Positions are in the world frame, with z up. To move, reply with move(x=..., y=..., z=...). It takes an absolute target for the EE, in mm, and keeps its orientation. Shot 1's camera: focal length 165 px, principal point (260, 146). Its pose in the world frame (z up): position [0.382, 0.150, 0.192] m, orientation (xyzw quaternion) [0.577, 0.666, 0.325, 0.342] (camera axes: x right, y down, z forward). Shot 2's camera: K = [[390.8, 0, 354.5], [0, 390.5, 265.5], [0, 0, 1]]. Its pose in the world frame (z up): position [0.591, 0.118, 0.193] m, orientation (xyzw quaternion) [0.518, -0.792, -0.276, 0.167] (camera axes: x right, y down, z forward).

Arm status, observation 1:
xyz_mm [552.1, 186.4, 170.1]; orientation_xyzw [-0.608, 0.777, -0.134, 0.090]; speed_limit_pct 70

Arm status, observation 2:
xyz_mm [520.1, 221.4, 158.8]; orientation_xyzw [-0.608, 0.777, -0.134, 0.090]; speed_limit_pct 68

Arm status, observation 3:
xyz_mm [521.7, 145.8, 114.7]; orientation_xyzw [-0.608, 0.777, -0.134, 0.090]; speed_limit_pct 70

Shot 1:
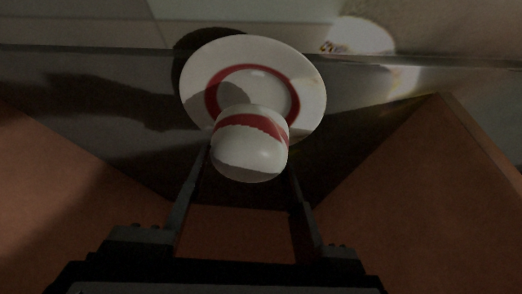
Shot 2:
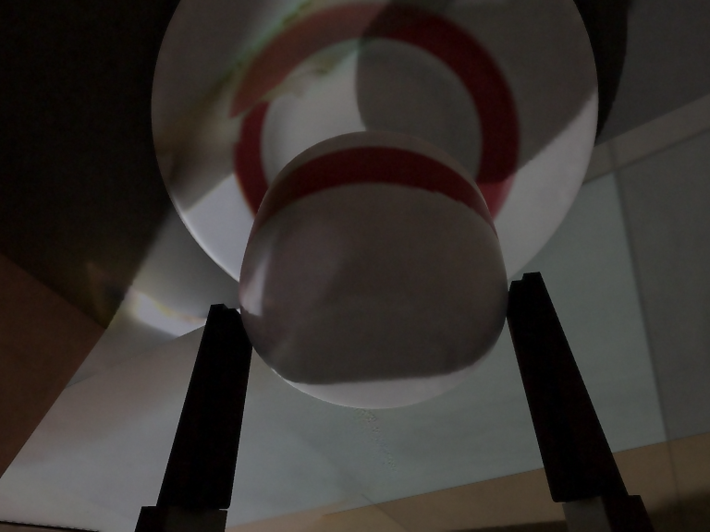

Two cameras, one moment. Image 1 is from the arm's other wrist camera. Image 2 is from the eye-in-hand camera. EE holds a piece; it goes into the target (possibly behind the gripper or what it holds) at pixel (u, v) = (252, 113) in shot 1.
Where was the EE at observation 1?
[552.1, 186.4, 170.1]

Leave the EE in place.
move(x=521.7, y=145.8, z=114.7)
